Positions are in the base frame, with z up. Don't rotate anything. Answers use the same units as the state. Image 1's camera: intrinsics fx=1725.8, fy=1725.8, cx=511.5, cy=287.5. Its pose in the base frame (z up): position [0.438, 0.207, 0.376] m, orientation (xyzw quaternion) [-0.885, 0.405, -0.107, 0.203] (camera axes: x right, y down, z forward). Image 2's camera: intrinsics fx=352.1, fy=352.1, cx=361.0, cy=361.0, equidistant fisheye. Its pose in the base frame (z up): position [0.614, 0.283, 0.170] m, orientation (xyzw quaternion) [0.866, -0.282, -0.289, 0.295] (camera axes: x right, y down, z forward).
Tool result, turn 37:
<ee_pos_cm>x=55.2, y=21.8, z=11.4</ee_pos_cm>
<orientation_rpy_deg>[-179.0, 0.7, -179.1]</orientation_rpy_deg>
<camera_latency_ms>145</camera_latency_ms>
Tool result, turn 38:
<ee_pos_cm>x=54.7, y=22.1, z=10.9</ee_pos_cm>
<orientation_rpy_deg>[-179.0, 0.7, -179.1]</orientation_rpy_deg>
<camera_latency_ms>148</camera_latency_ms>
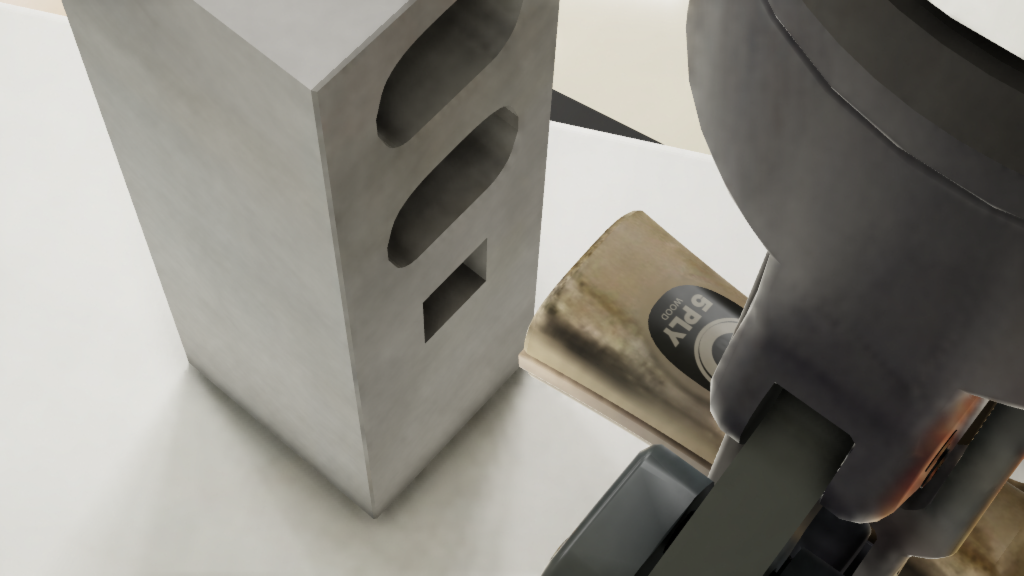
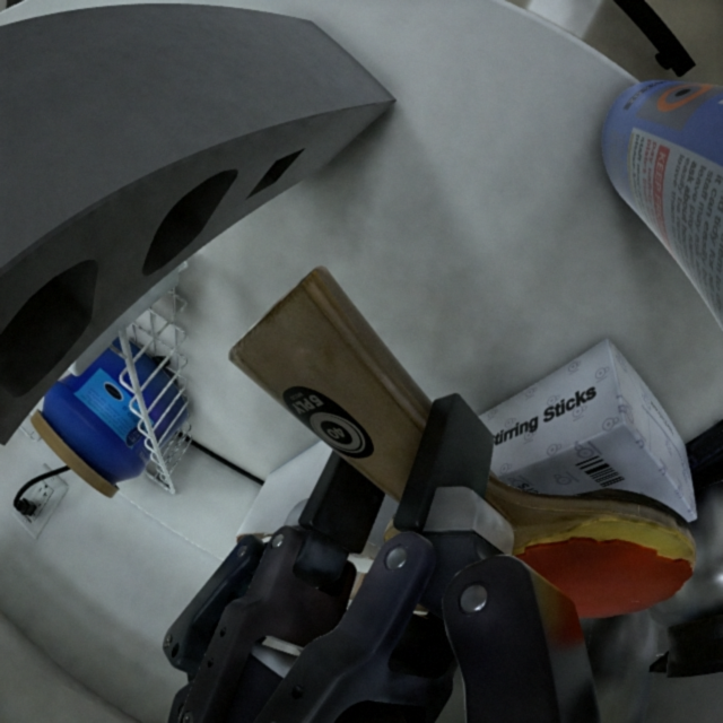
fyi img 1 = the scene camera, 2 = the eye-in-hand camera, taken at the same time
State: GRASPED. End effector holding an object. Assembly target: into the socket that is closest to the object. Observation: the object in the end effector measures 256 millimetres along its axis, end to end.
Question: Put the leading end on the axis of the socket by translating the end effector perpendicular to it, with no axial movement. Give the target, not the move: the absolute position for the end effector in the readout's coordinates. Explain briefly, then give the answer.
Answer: Now at x=54.7, y=22.1, z=10.9
Move by x=0.1, y=0.0, z=0.0
x: 54.7 + 0.1 = 54.8
y: 22.1 + 0.0 = 22.1
z: 10.9 + 0.0 = 10.9
=> x=54.8, y=22.1, z=10.9
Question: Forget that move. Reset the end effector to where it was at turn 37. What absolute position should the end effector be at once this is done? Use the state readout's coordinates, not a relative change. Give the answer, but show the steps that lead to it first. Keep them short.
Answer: Now at x=54.7, y=22.1, z=10.9
Move by x=0.5, y=-0.3, z=0.5
x: 54.7 + 0.5 = 55.2
y: 22.1 - 0.3 = 21.8
z: 10.9 + 0.5 = 11.4
=> x=55.2, y=21.8, z=11.4
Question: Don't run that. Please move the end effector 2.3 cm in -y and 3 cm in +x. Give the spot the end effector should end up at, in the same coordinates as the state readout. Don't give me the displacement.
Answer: x=57.7, y=19.8, z=10.9
